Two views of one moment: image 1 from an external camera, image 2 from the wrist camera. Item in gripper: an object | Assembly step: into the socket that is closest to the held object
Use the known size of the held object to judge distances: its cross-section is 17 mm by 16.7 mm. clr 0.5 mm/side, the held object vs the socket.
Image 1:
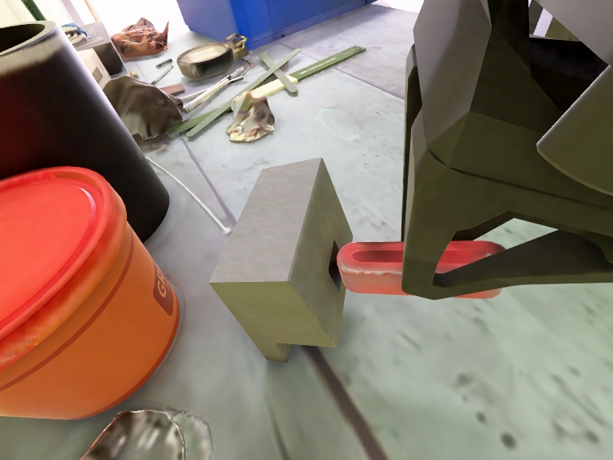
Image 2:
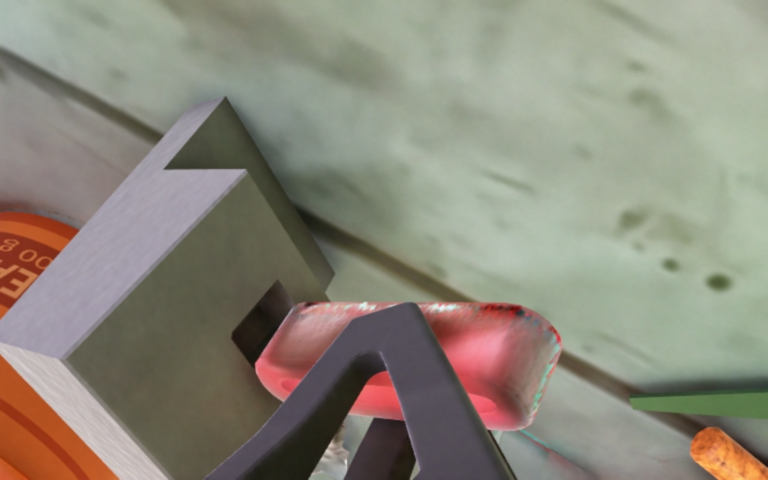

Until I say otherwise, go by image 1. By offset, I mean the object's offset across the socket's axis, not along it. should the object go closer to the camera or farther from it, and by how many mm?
farther from the camera, 4.3 mm
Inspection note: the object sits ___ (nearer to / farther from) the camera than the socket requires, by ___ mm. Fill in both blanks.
Nearer to, 4.3 mm
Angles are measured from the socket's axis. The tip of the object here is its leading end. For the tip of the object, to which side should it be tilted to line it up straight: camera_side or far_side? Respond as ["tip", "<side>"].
["tip", "far_side"]
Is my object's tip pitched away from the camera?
No.
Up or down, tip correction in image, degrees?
Down 3°
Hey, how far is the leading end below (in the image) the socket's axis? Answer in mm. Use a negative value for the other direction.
+0.4
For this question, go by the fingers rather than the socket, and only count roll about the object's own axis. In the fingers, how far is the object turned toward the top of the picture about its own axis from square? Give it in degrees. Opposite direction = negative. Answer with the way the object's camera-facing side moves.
-1
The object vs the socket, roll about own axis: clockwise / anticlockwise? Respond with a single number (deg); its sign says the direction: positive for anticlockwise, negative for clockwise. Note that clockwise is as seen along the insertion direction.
+1
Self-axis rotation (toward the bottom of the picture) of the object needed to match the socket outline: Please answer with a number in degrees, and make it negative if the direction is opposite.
-1
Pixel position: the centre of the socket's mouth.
(336, 265)
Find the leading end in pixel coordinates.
(339, 266)
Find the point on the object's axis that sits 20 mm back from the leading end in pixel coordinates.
(385, 267)
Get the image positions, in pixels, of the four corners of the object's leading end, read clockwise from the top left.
(337, 246), (343, 267), (341, 285), (334, 265)
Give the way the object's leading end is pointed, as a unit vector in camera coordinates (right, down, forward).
[-0.95, 0.02, 0.31]
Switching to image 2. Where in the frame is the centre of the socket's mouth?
(273, 334)
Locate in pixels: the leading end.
(279, 355)
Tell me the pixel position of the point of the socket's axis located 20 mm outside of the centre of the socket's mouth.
(336, 346)
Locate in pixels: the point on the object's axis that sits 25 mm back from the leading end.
(366, 360)
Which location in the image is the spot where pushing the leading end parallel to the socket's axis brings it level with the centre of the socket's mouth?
(271, 354)
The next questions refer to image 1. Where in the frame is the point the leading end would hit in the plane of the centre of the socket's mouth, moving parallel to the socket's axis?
(333, 266)
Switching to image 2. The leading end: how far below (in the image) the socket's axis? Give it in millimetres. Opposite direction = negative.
+4.3
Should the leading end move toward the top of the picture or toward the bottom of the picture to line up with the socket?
Up
